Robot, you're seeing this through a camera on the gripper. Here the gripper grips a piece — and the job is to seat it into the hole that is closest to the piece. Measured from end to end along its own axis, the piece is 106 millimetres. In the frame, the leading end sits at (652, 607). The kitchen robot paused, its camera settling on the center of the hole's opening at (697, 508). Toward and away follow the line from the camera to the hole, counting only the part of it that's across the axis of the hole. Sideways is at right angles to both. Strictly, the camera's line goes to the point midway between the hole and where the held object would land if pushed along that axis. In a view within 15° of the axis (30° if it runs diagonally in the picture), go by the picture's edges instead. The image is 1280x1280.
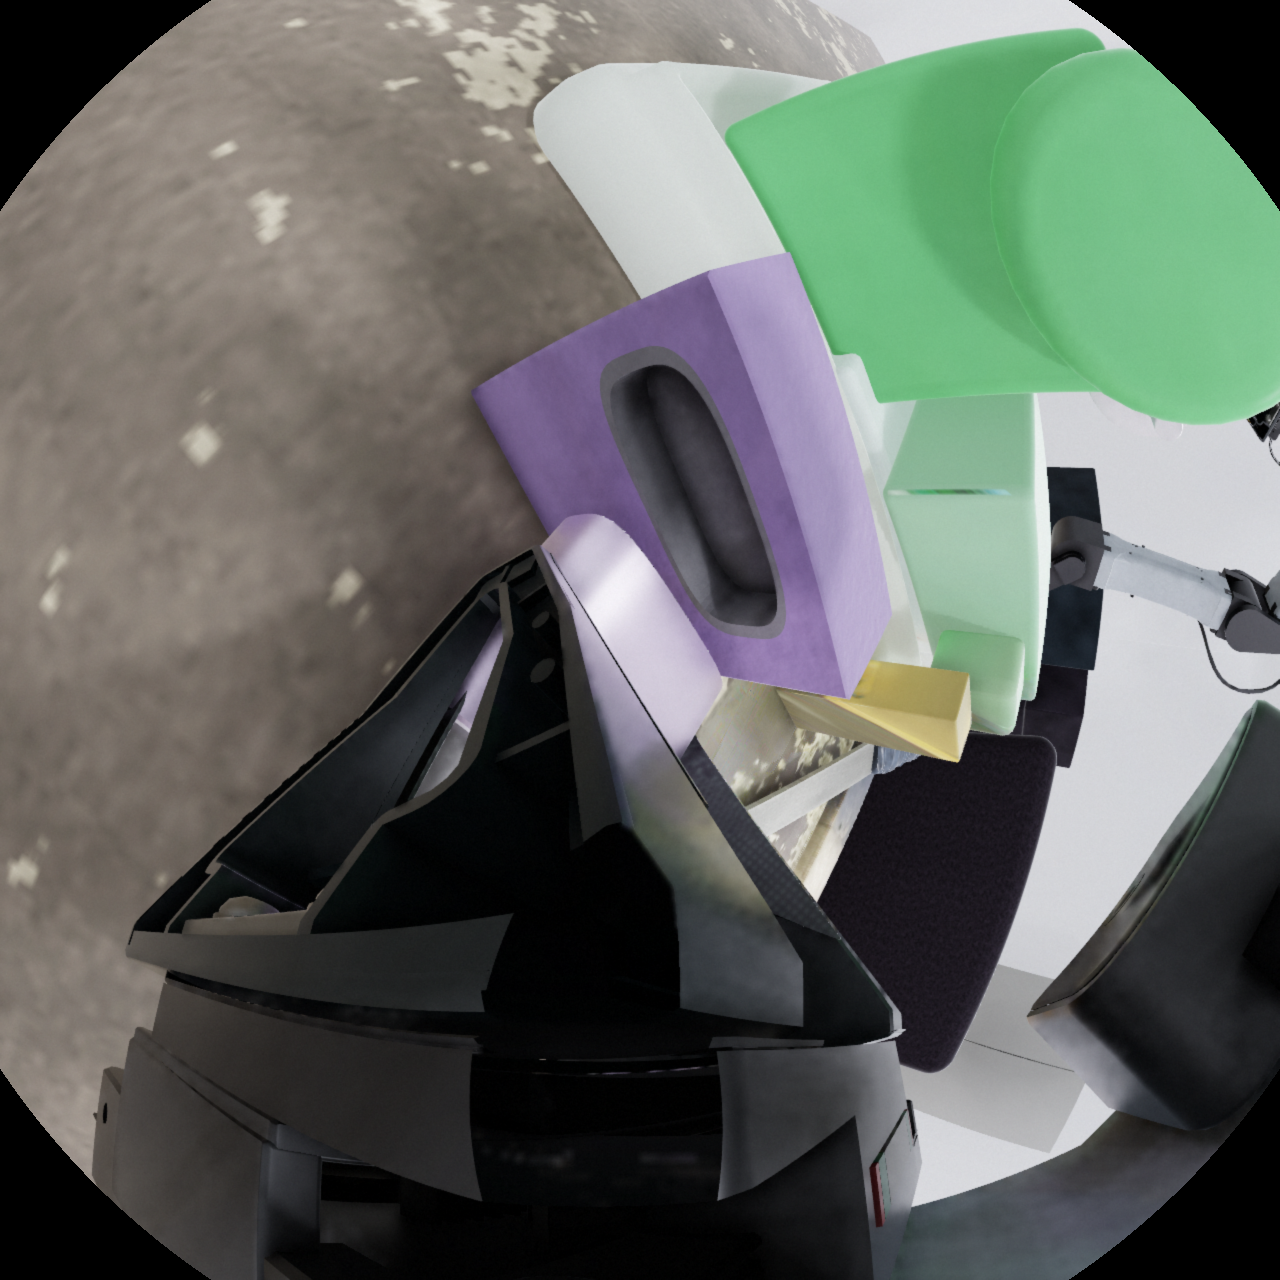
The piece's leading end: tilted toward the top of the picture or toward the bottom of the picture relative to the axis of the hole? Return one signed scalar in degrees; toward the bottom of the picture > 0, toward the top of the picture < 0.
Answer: -8.0
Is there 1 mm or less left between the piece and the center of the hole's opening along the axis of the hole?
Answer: No
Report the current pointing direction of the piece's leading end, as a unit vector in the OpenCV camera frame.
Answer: [0.52, -0.75, 0.42]
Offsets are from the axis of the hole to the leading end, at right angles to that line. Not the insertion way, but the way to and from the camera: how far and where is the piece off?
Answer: 22 mm too far from the camera
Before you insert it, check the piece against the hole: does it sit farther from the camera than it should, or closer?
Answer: Farther
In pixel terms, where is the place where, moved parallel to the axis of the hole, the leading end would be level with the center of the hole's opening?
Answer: (676, 582)
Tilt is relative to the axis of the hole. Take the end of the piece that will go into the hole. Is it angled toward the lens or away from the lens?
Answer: Toward the lens
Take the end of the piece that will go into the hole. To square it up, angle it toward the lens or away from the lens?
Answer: Away from the lens
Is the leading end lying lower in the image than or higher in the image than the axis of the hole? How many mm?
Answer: 8 mm lower
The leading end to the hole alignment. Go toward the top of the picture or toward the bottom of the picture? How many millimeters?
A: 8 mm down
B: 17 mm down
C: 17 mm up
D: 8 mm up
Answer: D
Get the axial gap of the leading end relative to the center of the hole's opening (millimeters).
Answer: 9
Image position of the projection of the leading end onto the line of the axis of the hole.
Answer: (670, 532)
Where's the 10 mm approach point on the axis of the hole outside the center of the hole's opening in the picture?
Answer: (667, 536)
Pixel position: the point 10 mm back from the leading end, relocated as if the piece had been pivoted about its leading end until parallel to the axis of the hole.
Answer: (623, 637)
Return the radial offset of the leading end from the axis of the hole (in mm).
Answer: 23
